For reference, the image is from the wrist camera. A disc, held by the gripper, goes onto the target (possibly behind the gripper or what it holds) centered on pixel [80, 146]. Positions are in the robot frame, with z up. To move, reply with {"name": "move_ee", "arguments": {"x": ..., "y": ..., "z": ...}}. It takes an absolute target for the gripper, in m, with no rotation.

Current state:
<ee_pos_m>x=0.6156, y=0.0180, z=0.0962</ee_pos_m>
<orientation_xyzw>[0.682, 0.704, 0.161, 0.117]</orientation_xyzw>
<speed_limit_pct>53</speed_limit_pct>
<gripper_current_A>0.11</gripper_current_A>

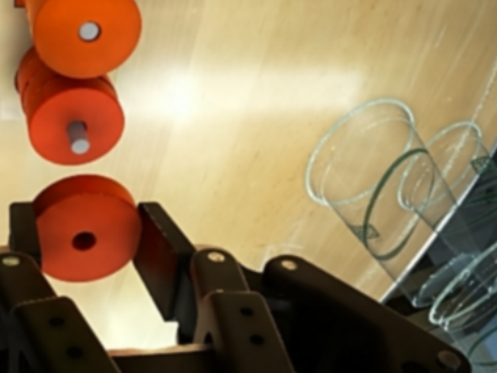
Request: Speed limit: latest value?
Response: 53%

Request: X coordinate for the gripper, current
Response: 0.6156 m
